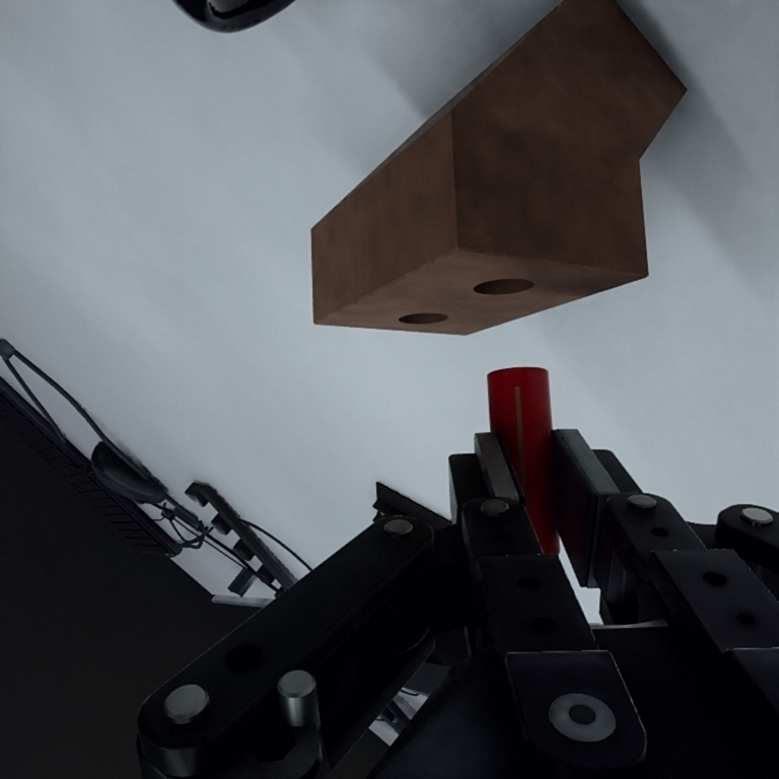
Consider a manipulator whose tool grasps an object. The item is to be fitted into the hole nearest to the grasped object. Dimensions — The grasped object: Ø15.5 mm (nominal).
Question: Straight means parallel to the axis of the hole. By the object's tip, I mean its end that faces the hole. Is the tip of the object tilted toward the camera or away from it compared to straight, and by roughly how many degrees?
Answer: Away from the camera, 3°
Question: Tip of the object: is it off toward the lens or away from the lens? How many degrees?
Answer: Away from the lens, 3°
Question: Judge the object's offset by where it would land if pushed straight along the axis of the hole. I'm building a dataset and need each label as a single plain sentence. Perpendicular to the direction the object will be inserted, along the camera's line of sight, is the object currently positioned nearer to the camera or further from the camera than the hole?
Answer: It is positioned nearer to the camera.
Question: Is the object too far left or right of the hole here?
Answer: right
